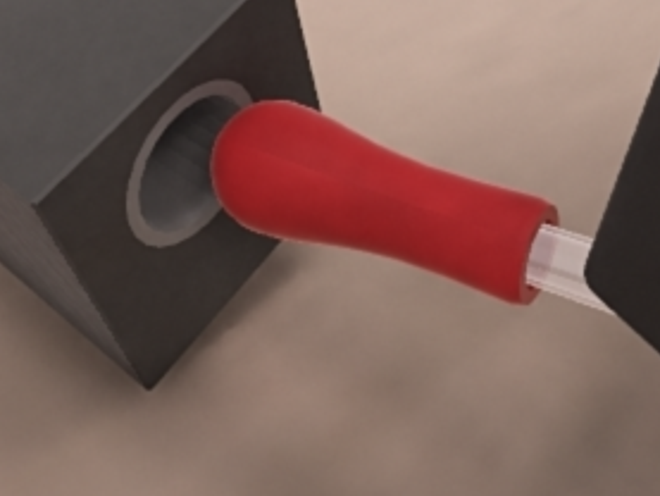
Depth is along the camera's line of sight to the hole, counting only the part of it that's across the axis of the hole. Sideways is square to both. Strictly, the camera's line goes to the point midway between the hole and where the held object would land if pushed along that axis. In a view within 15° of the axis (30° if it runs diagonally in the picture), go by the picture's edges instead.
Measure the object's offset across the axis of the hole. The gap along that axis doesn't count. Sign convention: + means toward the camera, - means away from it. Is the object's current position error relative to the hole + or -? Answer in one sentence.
The error is -.
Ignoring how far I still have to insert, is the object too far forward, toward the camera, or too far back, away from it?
It's too far back.
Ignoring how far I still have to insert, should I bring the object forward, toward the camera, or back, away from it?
I should bring it forward.
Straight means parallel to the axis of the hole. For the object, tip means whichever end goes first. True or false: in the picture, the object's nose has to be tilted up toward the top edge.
True
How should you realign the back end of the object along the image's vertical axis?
Tilt it down
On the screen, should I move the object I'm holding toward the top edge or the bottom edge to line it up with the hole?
bottom
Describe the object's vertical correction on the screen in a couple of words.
Move it down
